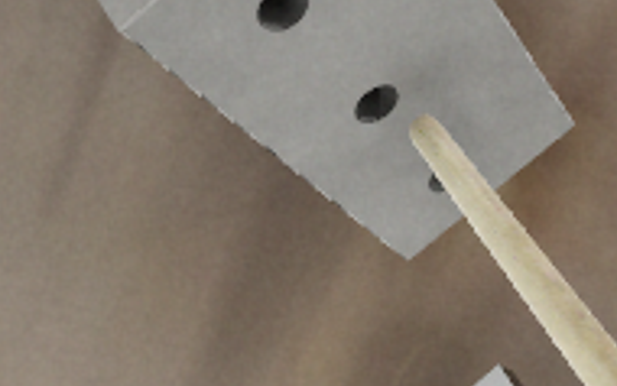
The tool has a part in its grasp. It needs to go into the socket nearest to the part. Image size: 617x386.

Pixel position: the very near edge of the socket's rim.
[367, 92]
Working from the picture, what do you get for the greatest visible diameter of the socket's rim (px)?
49 px
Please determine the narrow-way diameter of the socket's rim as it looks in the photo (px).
31 px
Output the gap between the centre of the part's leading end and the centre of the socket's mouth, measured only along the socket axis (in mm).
6.4 mm
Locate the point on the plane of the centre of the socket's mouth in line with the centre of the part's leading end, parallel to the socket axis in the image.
[399, 97]
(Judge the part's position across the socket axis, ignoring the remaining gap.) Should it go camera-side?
Yes.
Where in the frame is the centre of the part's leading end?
[418, 122]
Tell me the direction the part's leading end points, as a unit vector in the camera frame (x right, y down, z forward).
[-0.54, -0.74, 0.40]
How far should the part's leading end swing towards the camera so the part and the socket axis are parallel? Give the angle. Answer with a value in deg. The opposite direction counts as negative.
-0.3
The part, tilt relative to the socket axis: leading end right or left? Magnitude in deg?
Right, 0.3°
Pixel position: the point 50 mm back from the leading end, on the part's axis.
[581, 339]
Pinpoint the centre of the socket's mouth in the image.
[376, 104]
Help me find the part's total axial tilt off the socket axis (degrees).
0.5°
